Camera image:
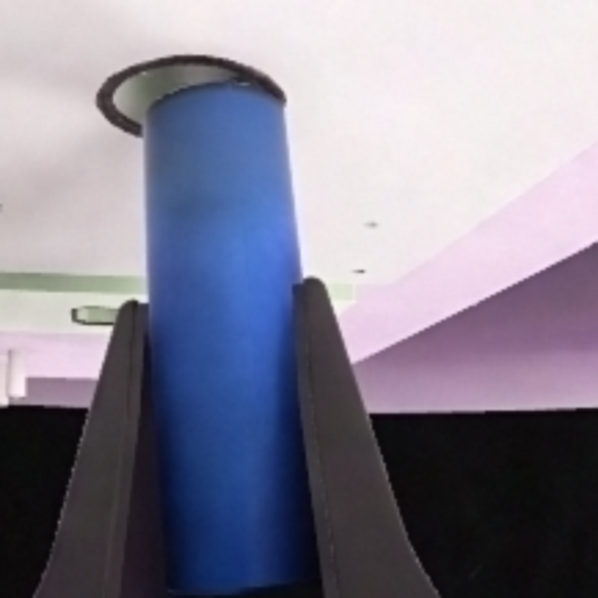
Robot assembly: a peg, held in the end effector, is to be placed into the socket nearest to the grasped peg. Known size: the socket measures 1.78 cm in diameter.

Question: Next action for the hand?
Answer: Tilt the peg's rear end 3° to the left and 4° away from the viewer, pivoting on its leading end. Move the peg 0.3 cm to the left and 0.2 cm away from the viewer. Then slide it straight in.
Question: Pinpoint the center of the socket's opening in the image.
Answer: x=190, y=104
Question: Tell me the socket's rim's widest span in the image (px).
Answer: 157 px
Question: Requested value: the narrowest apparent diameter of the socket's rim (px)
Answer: 72 px
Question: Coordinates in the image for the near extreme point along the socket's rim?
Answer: x=190, y=64
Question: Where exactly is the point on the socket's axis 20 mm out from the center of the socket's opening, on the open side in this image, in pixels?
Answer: x=189, y=271
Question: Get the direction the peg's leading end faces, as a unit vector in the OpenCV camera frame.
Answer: [-0.09, -0.94, 0.34]
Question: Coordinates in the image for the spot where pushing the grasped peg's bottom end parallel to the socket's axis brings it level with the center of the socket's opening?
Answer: x=213, y=96
